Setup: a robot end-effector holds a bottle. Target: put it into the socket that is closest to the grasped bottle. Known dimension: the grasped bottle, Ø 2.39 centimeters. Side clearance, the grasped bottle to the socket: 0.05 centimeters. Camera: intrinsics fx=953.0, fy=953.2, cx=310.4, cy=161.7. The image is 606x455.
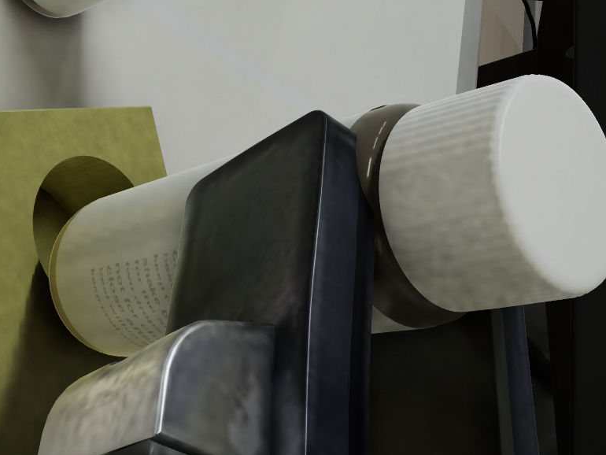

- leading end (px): (116, 276)
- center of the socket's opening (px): (96, 233)
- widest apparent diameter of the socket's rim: 160 px
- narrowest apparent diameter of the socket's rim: 117 px
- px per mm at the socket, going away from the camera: 4.7
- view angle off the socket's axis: 45°
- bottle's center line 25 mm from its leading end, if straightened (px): (246, 246)
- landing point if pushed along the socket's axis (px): (94, 282)

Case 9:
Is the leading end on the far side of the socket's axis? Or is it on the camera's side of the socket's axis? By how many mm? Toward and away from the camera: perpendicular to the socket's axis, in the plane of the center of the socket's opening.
camera's side, 3 mm

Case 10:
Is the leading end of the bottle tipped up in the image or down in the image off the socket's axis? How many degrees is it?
0°

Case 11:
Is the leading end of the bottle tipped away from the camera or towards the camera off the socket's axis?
away

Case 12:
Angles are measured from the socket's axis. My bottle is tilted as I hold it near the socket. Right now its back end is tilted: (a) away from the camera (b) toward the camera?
b
